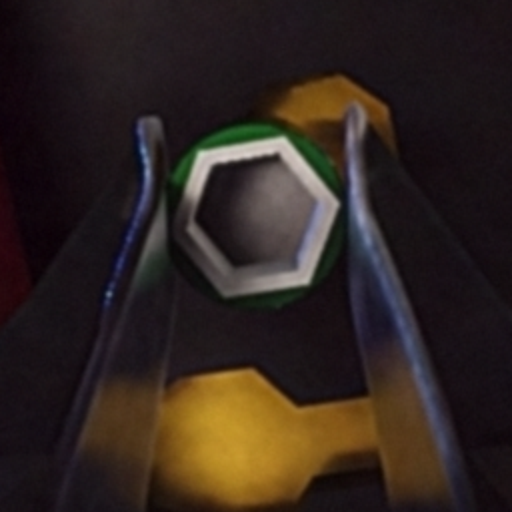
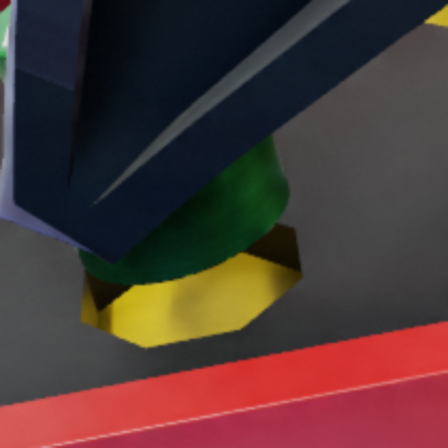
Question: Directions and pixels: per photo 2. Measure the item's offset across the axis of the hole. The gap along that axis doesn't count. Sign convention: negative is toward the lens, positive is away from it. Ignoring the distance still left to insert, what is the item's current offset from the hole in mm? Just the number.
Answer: -8.4
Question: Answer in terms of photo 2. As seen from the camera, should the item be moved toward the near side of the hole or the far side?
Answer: far
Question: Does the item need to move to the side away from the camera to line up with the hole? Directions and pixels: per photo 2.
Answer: Yes
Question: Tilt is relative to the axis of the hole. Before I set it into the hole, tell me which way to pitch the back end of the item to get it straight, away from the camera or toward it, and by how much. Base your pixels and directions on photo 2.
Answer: Toward the camera by 3°
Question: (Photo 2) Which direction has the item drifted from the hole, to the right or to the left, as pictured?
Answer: It has drifted to the right.
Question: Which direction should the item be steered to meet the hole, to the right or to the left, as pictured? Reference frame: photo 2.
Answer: It should be steered to the left.
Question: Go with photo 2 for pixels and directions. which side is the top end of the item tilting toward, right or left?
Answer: left
